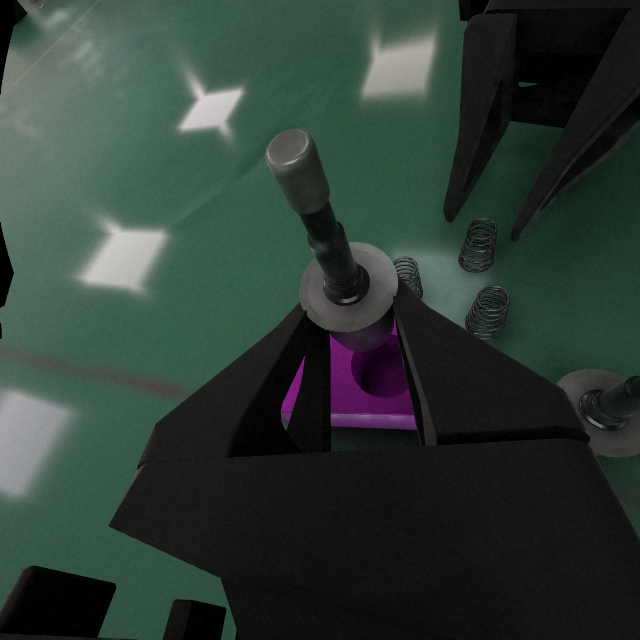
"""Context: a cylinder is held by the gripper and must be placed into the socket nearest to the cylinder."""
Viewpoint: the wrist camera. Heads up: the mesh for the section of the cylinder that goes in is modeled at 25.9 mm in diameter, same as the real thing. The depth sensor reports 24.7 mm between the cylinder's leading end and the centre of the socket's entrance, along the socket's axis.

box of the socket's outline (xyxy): [350, 333, 419, 397]
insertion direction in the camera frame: [0.27, 0.45, 0.85]
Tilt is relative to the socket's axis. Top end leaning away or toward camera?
toward
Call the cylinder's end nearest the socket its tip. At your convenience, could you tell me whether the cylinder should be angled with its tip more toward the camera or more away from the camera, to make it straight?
Toward
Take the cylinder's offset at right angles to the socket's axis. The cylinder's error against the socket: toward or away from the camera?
Away
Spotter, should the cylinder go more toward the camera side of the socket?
Yes
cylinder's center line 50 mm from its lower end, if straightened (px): x=332, y=238
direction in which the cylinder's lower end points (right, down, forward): [0.26, 0.36, 0.89]
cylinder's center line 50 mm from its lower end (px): x=333, y=253
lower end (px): x=362, y=322
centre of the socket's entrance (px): x=384, y=364
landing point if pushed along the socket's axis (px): x=371, y=346
